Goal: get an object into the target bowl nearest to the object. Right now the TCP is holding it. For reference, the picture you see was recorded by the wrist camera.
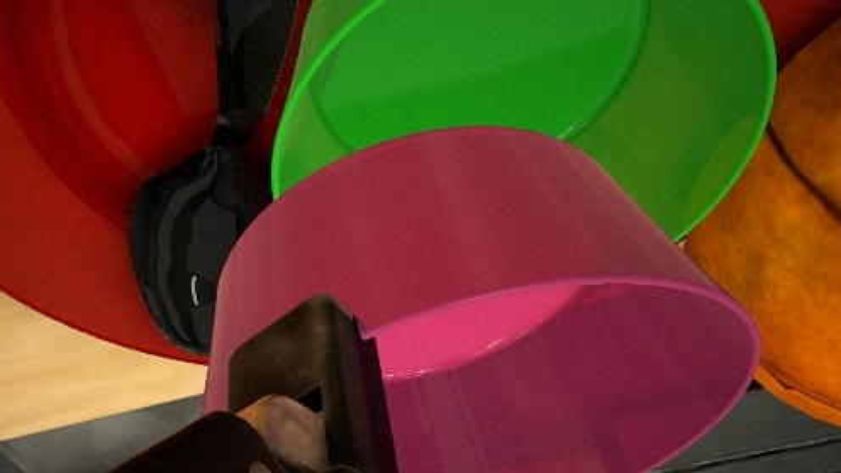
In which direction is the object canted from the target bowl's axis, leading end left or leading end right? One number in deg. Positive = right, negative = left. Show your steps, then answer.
Leading end at (417, 269)
30 mm back along its center line: (451, 376)
If it were straight, that would be at (443, 372)
The difference has a component of 6.4 px right
At about 4.56 px/mm, that's 6.4 / 4.56 = 1.4 mm
Its tail end leans asin(1.4 / 30) = 3° that way, so its leading end points left
=> -3
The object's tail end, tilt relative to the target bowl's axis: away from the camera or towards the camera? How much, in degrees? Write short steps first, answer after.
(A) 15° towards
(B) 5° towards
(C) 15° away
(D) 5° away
If it were straight, the object would be seen about 51° from end-on
It's seen about 56° from end-on
Its tail end leans 56 - 51 = 5° away from the camera, so its leading end points towards the camera
=> D
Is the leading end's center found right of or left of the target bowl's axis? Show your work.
Leading end at (417, 269), target bowl at (519, 165)
Gap along the axis ≈ 16.1 mm
Pushed straight in, it lands at (404, 221)
Its miss has a component of 126.2 px left
Scale that way ≈ 4.13 px/mm
Offset = 126.2 / 4.13 = 30.6 mm
=> Left
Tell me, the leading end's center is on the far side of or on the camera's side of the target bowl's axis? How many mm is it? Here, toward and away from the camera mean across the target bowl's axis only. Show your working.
Leading end at (417, 269), target bowl at (519, 165)
Gap along the axis ≈ 16.1 mm
Pushed straight in, it lands at (404, 221)
Its miss has a component of 17.0 px away from the camera
Scale that way ≈ 2.79 px/mm
Offset = 17.0 / 2.79 = 6.1 mm
=> Far side, 6.1 mm
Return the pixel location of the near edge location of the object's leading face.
(362, 143)
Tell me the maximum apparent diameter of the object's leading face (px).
402 px
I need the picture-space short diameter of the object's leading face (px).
231 px
